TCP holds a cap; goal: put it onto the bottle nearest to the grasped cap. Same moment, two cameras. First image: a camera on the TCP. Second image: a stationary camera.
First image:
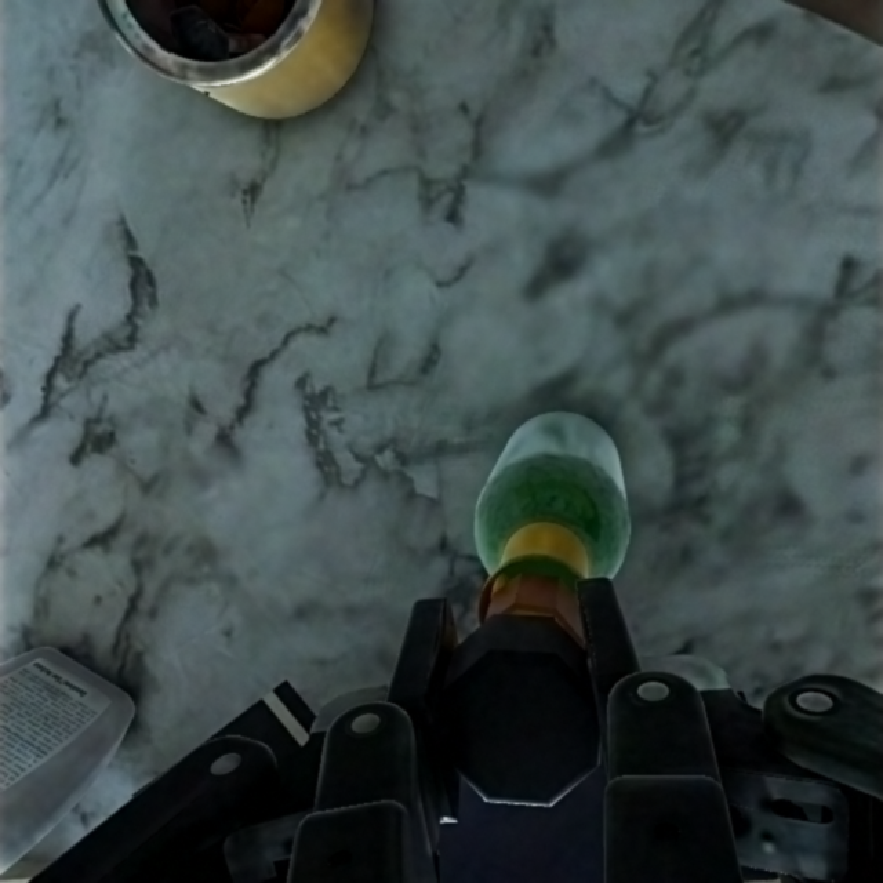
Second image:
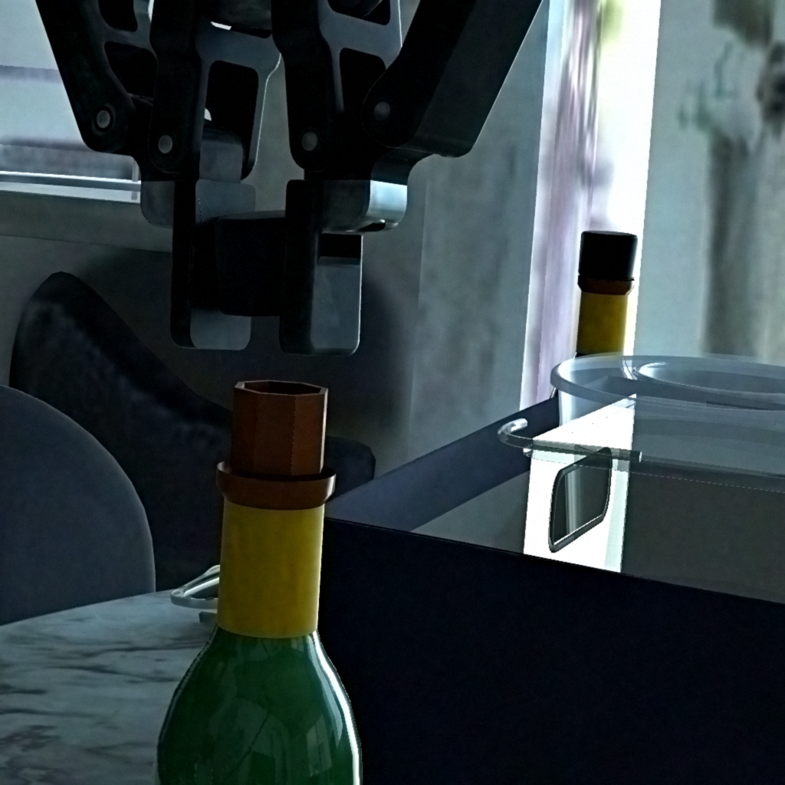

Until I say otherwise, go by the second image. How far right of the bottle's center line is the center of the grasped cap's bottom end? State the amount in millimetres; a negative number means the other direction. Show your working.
Leading end at (277, 310), bottle at (281, 387)
Gap along the axis ≈ 17.8 mm
Pushed straight on, it lands at (272, 389)
Its miss has a component of 8.5 px left
Scale that way ≈ 4.45 px/mm
Offset = 8.5 / 4.45 = 1.9 mm
Final answer: -1.9

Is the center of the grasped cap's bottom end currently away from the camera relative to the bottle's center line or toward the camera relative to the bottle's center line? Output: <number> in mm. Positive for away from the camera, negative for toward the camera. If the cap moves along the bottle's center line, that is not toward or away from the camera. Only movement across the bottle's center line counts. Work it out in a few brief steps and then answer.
The second image: leading end at (277, 310), bottle at (281, 387)
The first image: leading end at (520, 678), bottle at (530, 651)
Let g be the gap along the axis, d the offset away from the second image's camera, and s the offset to the right in the second image
s ≈ -1.9 mm
In the second image it looks 17.2 mm out along the axis: 0.99 g + 0.15 d = 17.2
In the first image it looks -1.0 mm across the axis (right is positive): 0.8 d - 0.6 s = -1.0
Solving: g = 17.8 mm, d = -2.7 mm
Final answer: -2.7
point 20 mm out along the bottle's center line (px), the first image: (522, 700)
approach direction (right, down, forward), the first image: [0.18, -0.18, 0.97]
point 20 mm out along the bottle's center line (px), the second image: (286, 299)
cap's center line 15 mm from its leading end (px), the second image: (273, 243)
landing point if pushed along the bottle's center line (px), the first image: (528, 637)

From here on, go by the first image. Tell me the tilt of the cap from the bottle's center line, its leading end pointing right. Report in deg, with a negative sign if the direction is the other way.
-4

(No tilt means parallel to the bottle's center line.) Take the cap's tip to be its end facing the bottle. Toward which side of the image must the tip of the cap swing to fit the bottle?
Right
